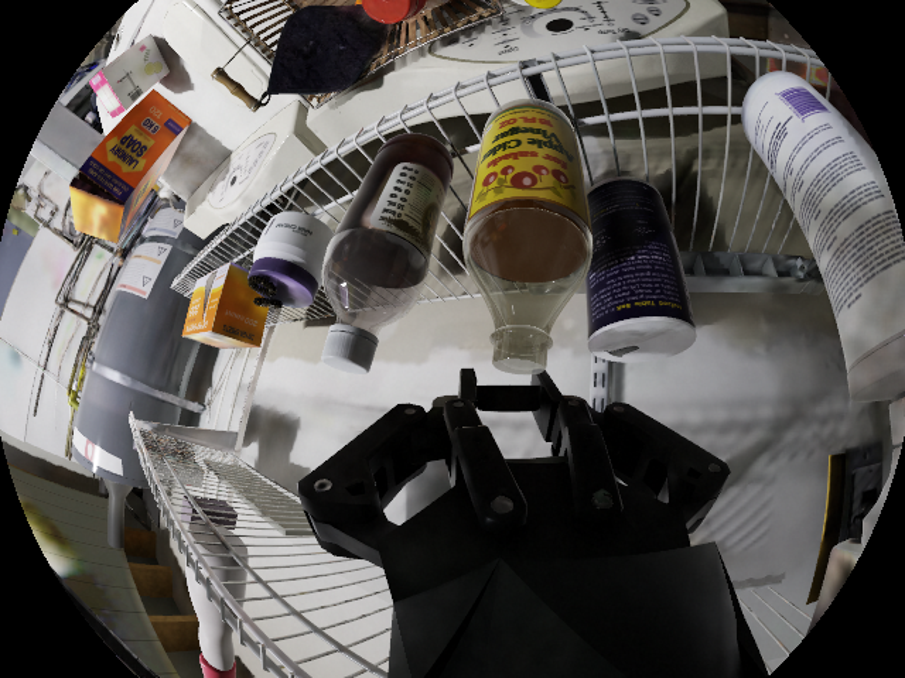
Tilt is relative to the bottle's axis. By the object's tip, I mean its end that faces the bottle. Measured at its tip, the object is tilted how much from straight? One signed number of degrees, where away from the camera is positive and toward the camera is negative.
-12.3°
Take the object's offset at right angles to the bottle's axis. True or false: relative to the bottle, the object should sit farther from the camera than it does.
False
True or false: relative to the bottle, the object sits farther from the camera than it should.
True
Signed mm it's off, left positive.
3.7 mm
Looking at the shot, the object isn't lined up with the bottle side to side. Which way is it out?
Left
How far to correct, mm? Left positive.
-3.7 mm
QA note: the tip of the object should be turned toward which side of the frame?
Right
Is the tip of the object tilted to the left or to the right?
The tip is tilted to the left.
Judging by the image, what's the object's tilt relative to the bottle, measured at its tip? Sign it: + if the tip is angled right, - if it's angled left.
-6.3°
